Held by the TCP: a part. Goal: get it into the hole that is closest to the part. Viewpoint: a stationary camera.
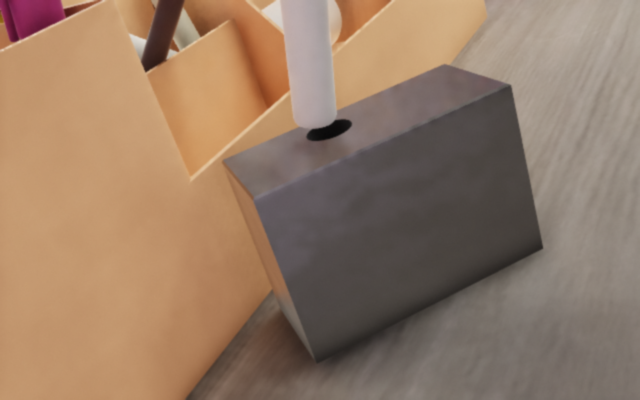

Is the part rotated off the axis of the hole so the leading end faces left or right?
left
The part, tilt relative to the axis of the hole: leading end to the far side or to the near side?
far side
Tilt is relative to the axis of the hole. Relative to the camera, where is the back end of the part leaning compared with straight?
Toward the camera
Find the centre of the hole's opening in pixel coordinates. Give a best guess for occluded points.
[329, 129]
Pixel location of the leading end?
[315, 120]
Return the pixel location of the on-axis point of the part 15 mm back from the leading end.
[309, 59]
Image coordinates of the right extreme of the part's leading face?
[336, 117]
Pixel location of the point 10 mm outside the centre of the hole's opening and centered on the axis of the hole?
[316, 90]
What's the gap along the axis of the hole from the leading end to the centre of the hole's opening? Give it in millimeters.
4 mm
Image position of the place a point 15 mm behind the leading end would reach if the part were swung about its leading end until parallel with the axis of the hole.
[295, 59]
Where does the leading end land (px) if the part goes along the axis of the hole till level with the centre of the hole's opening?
[320, 136]
